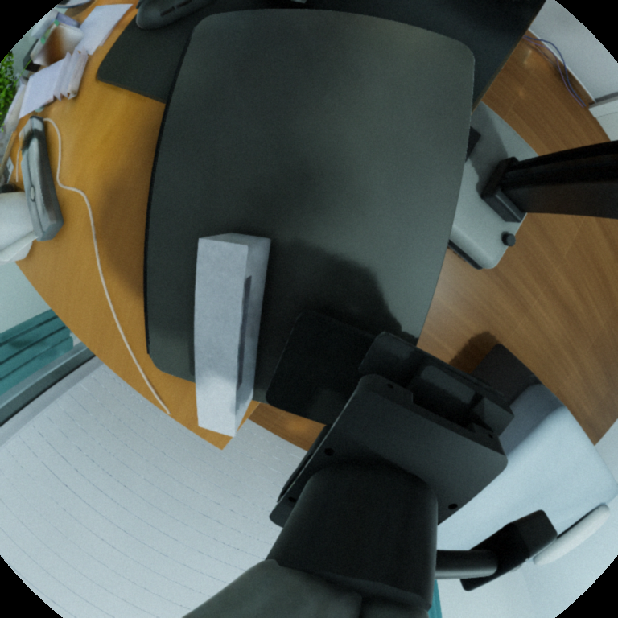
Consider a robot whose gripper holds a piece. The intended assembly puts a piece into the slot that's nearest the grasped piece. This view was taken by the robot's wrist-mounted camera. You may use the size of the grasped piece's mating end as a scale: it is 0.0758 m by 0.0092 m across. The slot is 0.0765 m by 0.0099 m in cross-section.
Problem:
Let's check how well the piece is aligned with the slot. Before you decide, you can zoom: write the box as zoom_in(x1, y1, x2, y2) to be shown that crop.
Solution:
zoom_in(200, 230, 440, 470)
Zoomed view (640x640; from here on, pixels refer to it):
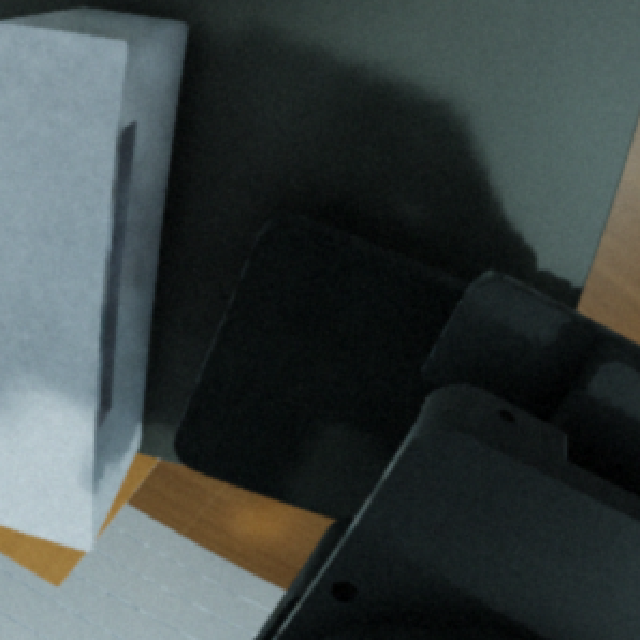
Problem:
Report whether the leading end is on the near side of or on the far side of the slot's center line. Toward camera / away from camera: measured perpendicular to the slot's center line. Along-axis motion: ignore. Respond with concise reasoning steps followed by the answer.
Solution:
Leading end at (213, 341), slot at (114, 286)
Gap along the axis ≈ 23.5 mm
Pushed straight in, it lands at (121, 320)
Its miss has a component of 14.5 px to the far side
Scale that way ≈ 1.02 px/mm
Offset = 14.5 / 1.02 = 14.2 mm
=> far side
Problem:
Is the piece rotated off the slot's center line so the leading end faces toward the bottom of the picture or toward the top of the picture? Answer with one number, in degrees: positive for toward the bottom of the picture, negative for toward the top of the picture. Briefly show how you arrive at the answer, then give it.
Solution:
Leading end at (213, 341)
50 mm back along its center line: (399, 411)
If it were straight, that would be at (414, 382)
The difference has a component of 33.0 px toward the bottom of the picture
At about 4.0 px/mm, that's 33.0 / 4.0 = 8.2 mm
Its tail end leans asin(8.2 / 50) = 9° that way, so its leading end points toward the top of the picture
=> -9
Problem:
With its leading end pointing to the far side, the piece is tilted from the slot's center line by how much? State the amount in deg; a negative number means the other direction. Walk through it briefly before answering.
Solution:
If it were straight, the piece would be seen about 84° from end-on
It's seen about 92° from end-on
Its tail end leans 92 - 84 = 8° to the far side, so its leading end points to the near side
=> -8
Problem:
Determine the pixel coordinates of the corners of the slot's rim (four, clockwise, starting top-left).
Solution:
(122, 128), (137, 119), (111, 408), (98, 430)
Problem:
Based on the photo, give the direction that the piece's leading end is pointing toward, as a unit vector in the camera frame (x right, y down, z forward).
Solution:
[-0.92, -0.38, -0.07]
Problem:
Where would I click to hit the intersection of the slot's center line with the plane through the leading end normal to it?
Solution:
(213, 308)
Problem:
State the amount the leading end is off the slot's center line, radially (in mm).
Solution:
16.1
